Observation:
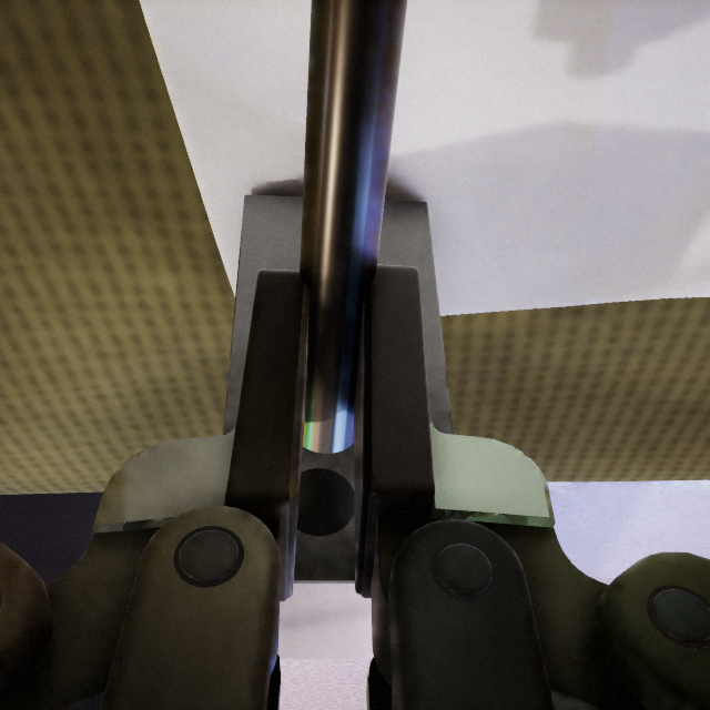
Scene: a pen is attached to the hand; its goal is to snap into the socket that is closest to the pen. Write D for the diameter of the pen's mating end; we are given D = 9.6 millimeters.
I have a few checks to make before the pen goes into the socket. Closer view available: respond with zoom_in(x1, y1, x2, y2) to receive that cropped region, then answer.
zoom_in(80, 200, 460, 580)
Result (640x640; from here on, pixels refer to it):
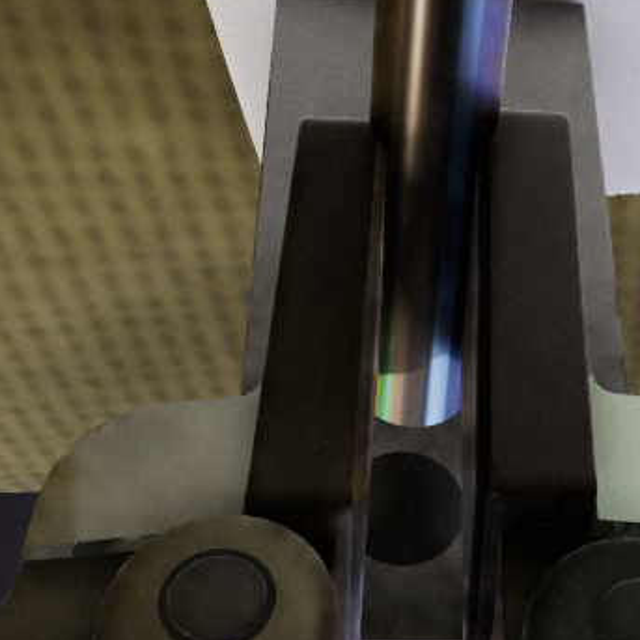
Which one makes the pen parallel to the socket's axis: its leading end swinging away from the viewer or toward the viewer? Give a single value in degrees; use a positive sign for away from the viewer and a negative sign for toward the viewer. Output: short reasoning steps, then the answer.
Leading end at [412, 393]
30 mm back along its center line: [435, 102]
If it were straight, that would be at [429, 174]
The difference has a component of 80.8 px away from the viewer
At about 10.4 px/mm, that's 80.8 / 10.4 = 7.8 mm
Its back end leans asin(7.8 / 30) = 15° that way, so its leading end points toward the viewer
=> +15
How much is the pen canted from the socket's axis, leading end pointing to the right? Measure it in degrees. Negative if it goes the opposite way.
0
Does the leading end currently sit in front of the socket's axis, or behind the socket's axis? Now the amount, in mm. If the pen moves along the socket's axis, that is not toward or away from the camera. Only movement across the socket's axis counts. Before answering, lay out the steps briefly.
Leading end at [412, 393], socket at [402, 507]
Gap along the axis ≈ 15.3 mm
Pushed straight in, it lands at [405, 474]
Its miss has a component of 33.2 px away from the viewer
Scale that way ≈ 9.39 px/mm
Offset = 33.2 / 9.39 = 3.5 mm
=> 3.5 mm behind
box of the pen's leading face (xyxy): [357, 357, 466, 433]
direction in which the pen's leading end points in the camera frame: [-0.08, 0.78, 0.62]
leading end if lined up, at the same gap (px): [408, 429]
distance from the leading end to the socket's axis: 3.5 mm
